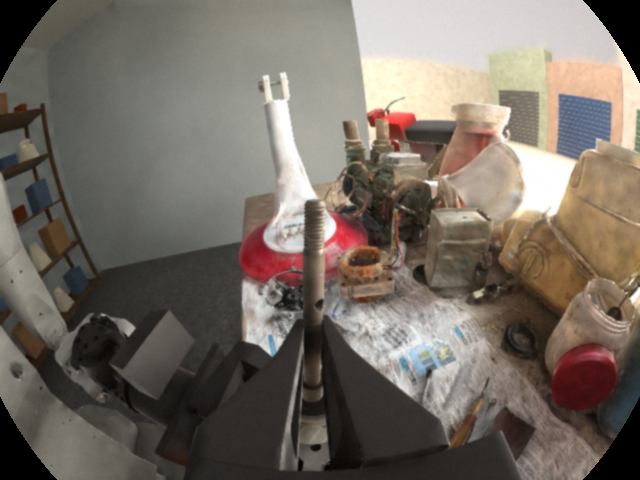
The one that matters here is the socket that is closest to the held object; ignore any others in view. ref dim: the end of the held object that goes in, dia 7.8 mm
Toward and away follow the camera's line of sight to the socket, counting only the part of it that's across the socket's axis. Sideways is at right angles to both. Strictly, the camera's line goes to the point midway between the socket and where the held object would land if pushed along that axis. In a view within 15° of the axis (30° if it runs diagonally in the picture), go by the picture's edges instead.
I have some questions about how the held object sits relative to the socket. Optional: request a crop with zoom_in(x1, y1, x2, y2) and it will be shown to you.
zoom_in(250, 380, 350, 480)
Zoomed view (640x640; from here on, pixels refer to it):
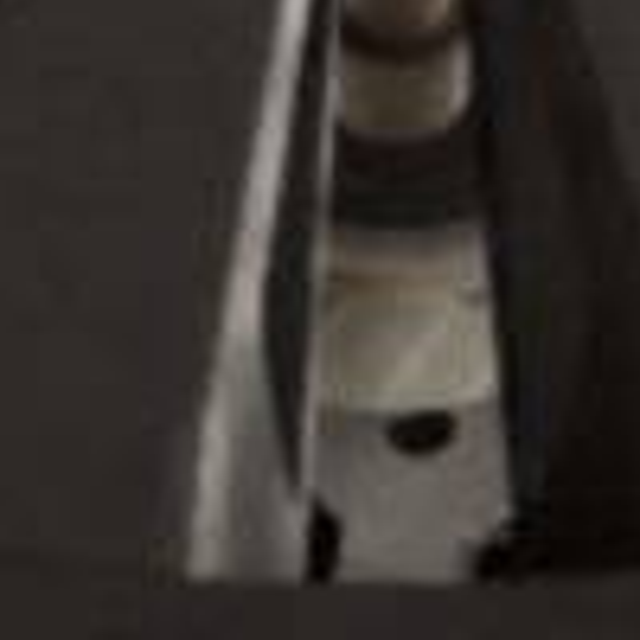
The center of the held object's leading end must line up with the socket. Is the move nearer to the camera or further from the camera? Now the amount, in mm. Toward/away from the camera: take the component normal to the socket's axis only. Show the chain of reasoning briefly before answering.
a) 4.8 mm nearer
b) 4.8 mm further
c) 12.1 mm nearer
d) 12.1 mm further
Bottom at x=394, y=391, socket at x=419, y=426
Gap along the axis ≈ 2.2 mm
Pushed straight in, it lands at x=397, y=396
Its miss has a component of 37.3 px further from the camera
Scale that way ≈ 7.73 px/mm
Offset = 37.3 / 7.73 = 4.8 mm
Final answer: a
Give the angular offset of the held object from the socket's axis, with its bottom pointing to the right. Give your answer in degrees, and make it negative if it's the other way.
-13
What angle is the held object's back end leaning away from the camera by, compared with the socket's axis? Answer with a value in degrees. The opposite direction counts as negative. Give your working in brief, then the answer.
Bottom at x=394, y=391
50 mm back along its center line: x=395, y=177
If it were straight, that would be at x=309, y=262
The difference has a component of 41.0 px further from the camera
At about 9.59 px/mm, that's 41.0 / 9.59 = 4.3 mm
Its back end leans asin(4.3 / 50) = 5° that way, so its bottom points nearer to the camera
Final answer: 5
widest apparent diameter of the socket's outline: 71 px
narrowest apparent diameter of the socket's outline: 61 px
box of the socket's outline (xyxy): [385, 395, 455, 456]
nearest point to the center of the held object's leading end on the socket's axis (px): x=417, y=422
